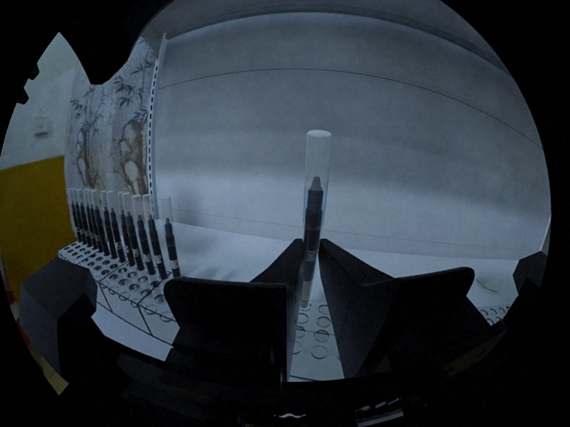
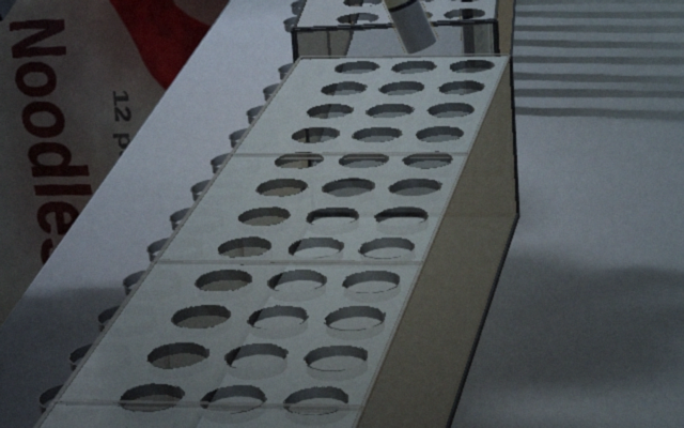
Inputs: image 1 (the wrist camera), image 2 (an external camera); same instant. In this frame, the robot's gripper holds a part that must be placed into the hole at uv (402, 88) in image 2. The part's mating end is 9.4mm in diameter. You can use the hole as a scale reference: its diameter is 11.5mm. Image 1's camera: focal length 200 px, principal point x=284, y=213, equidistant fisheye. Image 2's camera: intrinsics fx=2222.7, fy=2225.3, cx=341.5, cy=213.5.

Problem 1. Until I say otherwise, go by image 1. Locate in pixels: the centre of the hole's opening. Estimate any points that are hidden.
x=301, y=317

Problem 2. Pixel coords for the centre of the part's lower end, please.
x=303, y=303

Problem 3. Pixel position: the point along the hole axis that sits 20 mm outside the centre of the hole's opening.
x=303, y=300

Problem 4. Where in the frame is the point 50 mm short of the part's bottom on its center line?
x=308, y=267

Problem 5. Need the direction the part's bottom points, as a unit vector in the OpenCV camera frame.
[0.02, 0.79, 0.61]

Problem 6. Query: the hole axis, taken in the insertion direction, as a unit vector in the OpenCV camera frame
[-0.05, 0.95, 0.30]

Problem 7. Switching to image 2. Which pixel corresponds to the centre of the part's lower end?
x=422, y=46

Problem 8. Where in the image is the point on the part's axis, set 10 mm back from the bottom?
x=406, y=11

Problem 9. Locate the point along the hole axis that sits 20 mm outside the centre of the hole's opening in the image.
x=397, y=13

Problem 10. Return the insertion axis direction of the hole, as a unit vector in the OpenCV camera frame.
[0.07, 0.94, 0.33]

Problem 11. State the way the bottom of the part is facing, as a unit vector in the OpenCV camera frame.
[0.41, 0.88, 0.26]

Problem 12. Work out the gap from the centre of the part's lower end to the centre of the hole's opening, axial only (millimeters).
11.1 mm

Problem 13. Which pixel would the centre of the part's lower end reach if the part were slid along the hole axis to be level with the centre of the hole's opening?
x=424, y=88

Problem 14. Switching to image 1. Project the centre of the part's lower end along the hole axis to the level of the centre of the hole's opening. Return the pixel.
x=302, y=312

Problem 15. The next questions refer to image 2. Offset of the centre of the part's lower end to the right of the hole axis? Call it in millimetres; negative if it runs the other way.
5.8

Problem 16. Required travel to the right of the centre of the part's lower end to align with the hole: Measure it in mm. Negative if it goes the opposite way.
-5.8

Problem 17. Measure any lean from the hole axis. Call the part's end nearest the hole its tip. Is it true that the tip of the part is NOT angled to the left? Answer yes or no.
yes

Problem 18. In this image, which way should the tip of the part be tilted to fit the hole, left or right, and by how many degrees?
Left, 20 degrees

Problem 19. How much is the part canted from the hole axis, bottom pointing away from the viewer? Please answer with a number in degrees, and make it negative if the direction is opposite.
-3

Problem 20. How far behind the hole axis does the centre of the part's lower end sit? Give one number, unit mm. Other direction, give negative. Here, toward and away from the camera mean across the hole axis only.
-1.0

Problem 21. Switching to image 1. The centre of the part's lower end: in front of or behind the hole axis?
behind

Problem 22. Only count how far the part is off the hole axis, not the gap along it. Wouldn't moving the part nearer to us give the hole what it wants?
Yes

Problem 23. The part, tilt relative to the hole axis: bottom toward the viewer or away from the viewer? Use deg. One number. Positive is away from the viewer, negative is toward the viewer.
20

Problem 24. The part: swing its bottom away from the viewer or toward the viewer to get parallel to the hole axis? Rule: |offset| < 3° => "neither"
toward
